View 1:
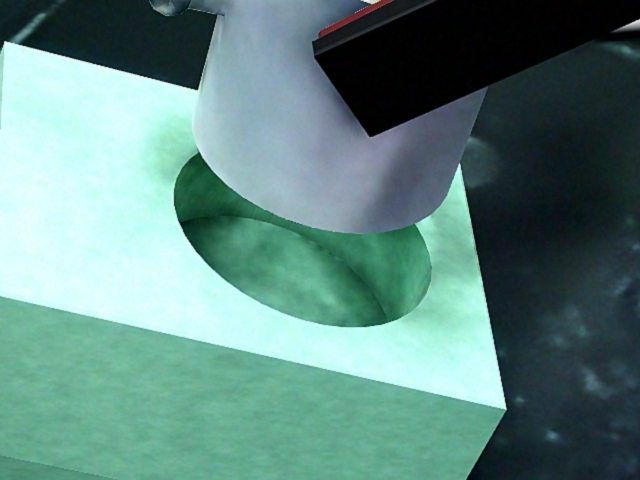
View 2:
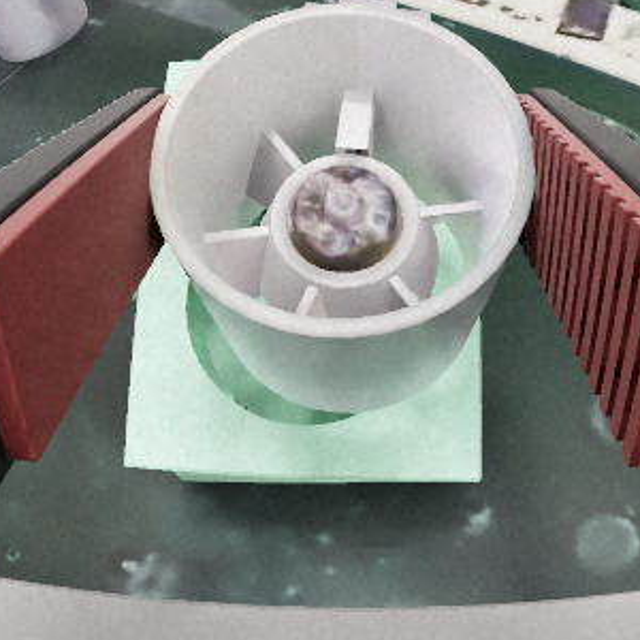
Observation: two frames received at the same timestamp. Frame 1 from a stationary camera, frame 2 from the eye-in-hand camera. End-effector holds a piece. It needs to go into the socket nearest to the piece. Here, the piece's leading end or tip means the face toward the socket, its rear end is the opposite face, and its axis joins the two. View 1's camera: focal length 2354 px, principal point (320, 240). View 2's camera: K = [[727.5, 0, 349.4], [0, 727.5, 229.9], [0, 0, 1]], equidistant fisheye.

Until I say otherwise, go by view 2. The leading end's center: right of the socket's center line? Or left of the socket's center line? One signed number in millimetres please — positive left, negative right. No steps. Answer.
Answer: -9.9
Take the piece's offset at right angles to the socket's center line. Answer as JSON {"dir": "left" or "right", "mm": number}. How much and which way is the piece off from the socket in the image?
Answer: {"dir": "right", "mm": 9.9}
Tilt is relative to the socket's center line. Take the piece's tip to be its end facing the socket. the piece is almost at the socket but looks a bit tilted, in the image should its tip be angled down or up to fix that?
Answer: its tip should be angled up.
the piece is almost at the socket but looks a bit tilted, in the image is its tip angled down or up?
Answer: its tip is angled down.
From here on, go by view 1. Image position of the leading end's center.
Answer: (322, 146)
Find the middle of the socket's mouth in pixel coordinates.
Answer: (304, 230)
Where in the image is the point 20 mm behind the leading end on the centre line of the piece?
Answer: (346, 70)
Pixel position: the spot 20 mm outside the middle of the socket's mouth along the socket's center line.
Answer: (338, 158)
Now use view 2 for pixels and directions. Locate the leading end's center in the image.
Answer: (347, 283)
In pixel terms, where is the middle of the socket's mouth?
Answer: (306, 301)
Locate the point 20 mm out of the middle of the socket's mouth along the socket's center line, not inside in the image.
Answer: (298, 279)
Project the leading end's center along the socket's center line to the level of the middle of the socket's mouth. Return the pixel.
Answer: (348, 299)
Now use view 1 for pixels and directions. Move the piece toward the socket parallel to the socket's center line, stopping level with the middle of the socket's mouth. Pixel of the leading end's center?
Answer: (297, 199)
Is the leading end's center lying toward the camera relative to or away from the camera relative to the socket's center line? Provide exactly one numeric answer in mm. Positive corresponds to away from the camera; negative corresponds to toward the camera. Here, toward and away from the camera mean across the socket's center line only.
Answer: 9.0
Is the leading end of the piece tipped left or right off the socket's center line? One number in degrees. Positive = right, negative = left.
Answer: 6
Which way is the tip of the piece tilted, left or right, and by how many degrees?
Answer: Right, 6 degrees
